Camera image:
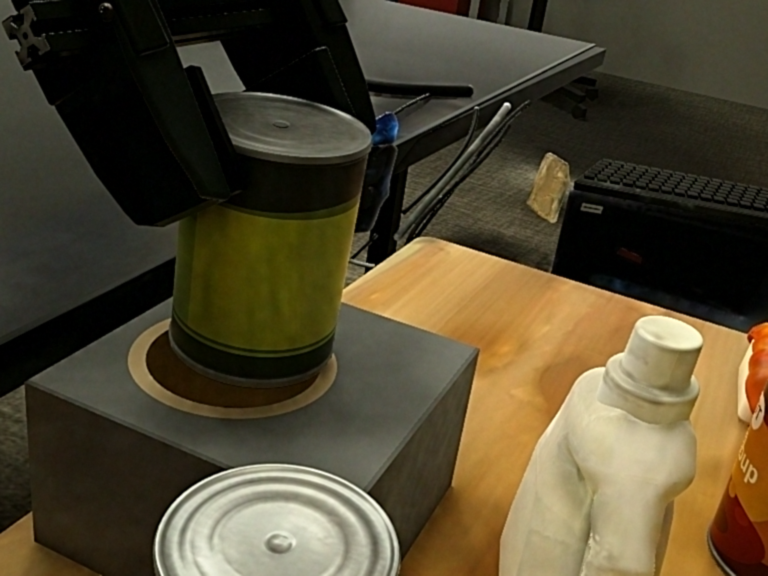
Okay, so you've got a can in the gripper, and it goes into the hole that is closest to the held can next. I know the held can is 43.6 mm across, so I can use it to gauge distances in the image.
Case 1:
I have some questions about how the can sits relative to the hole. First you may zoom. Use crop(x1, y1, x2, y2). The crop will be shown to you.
crop(90, 30, 550, 490)
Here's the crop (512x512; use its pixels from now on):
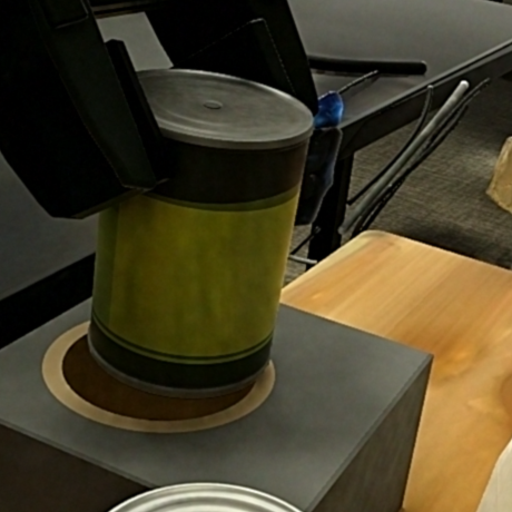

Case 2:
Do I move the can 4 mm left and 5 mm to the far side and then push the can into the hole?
Not yet. That move goes the wrong way. Swing the can's upper end 3 degrees left and 3 degrees to the far side, pivoting on its lower end. Shift the can 4 mm left and 5 mm to the near side. Then push it straight in.

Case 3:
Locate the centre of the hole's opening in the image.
(161, 365)

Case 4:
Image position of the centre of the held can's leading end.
(180, 345)

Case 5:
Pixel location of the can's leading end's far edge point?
(183, 299)

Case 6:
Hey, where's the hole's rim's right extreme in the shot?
(257, 370)

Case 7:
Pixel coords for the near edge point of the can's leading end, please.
(177, 399)

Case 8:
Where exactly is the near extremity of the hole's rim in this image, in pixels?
(156, 420)

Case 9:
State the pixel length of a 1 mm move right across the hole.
4.3

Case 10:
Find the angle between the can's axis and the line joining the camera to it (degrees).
57 degrees

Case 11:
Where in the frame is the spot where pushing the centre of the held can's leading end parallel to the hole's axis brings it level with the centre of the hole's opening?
(179, 356)

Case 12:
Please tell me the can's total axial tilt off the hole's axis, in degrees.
4 degrees

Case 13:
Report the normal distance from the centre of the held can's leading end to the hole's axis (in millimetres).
6 mm
